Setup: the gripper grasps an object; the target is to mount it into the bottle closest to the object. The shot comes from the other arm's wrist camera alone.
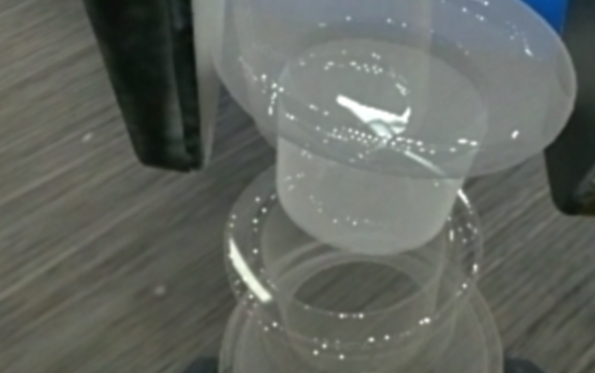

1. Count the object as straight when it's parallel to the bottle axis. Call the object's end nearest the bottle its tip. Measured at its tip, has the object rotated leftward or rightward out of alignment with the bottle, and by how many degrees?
Leftward, 11°

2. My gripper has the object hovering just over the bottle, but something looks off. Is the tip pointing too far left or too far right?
Too far left.

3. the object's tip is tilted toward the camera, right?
yes

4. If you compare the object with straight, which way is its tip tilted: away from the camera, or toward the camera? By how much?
Toward the camera, 7 degrees

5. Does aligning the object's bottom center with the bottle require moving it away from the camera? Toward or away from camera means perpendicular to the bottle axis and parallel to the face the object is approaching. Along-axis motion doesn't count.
no

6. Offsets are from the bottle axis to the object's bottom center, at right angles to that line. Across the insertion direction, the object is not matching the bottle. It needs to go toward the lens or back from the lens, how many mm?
Toward the lens, 1.4 mm.

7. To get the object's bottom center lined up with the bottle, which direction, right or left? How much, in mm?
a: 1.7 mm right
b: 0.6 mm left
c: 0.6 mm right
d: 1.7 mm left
d

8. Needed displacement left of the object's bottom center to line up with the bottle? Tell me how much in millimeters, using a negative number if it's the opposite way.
1.7

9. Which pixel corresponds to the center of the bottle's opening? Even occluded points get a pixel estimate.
x=352, y=232

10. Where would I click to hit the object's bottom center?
x=364, y=190

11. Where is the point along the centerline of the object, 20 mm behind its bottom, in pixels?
x=395, y=51

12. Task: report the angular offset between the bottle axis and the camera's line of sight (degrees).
38°

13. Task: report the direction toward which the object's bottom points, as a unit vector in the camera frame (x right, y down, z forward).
[-0.18, 0.72, 0.67]

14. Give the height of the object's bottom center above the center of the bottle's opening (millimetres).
6.4 mm

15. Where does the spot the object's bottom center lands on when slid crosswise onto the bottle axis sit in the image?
x=350, y=200

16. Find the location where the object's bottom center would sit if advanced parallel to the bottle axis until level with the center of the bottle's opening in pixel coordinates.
x=365, y=223
